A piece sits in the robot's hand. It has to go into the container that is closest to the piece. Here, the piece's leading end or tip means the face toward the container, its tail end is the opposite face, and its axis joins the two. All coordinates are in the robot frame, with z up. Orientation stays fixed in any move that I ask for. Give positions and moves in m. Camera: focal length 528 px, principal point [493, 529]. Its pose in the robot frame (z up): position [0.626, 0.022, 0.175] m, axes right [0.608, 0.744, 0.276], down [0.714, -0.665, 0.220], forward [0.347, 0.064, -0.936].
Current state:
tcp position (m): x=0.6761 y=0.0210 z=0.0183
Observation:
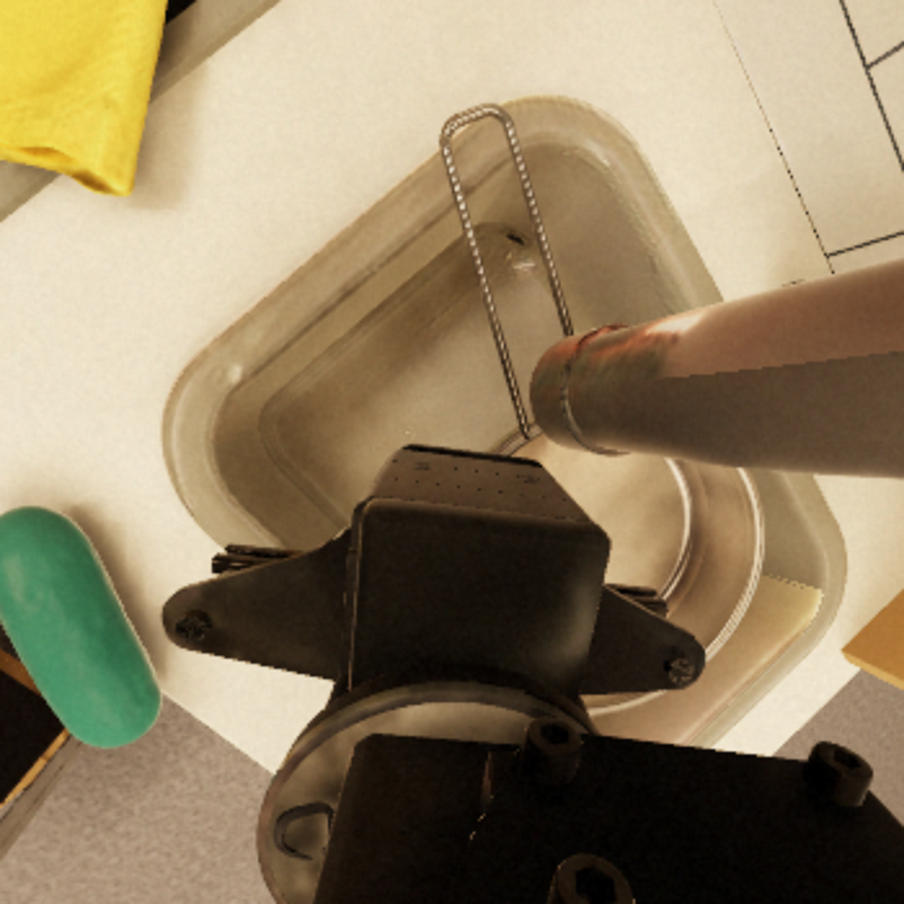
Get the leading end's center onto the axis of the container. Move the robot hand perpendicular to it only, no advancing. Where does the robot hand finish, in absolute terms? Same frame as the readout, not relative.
x=0.6829 y=0.0281 z=0.0183
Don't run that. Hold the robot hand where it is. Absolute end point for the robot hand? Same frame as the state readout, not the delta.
x=0.6761 y=0.0210 z=0.0183
